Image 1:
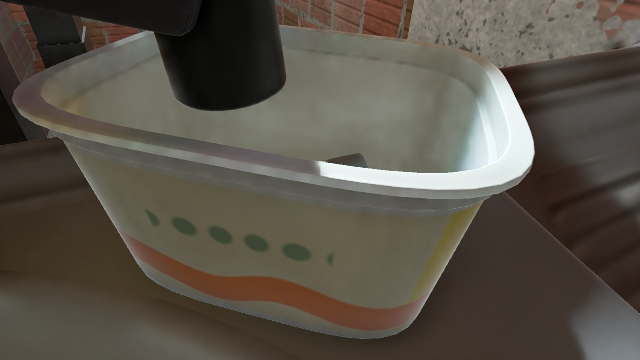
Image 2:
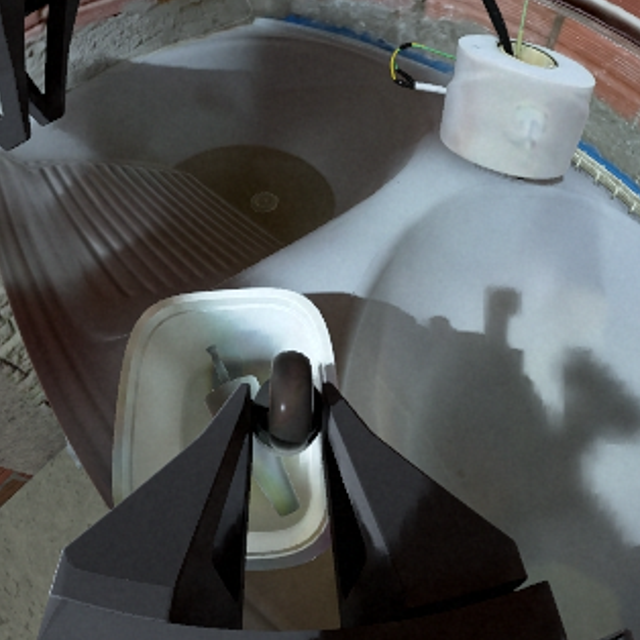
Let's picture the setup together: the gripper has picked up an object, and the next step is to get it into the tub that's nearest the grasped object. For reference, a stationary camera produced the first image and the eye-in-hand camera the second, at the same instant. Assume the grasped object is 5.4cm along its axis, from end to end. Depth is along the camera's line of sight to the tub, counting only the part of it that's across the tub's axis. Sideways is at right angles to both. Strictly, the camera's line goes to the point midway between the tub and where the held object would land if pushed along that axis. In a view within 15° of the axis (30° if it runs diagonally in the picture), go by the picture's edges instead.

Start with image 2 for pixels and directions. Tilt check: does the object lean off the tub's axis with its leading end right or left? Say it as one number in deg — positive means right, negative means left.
-1
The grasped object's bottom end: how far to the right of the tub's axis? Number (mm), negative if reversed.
19.5
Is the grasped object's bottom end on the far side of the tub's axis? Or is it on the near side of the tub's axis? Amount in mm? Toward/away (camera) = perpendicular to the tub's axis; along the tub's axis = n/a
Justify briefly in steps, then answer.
Image 2: leading end at (285, 424), tub at (221, 417)
Image 1: leading end at (231, 86), tub at (289, 69)
Let g be the gap along the axis, d the offset away from image 2's camera, and s the offset to the right in image 2
s ≈ 19.5 mm
In image 2 it looks -16.8 mm out along the axis: 0.32 g + 0.93 d - 0.21 s = -16.8
In image 1 it looks -3.6 mm out along the axis: 0.94 g + 0.04 d - 0.33 s = -3.6
Solving: g = 3.7 mm, d = -14.9 mm
Answer: 14.9 mm to the near side
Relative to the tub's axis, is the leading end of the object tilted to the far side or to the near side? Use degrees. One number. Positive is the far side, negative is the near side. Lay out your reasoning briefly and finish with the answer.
Leading end at (285, 424)
50 mm back along its center line: (291, 392)
If it were straight, that would be at (276, 377)
The difference has a component of 20.0 px to the near side
At about 4.13 px/mm, that's 20.0 / 4.13 = 4.8 mm
Its rear end leans asin(4.8 / 50) = 6° that way, so its leading end points to the far side
Answer: 6
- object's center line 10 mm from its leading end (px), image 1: (221, 38)
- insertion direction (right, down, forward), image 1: [-0.04, 0.80, 0.60]
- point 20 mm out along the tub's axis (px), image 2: (209, 402)
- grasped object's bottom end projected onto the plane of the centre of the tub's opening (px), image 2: (285, 426)
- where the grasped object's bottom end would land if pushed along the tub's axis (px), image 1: (233, 102)
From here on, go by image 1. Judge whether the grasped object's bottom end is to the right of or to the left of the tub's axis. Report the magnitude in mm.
14.0 mm left
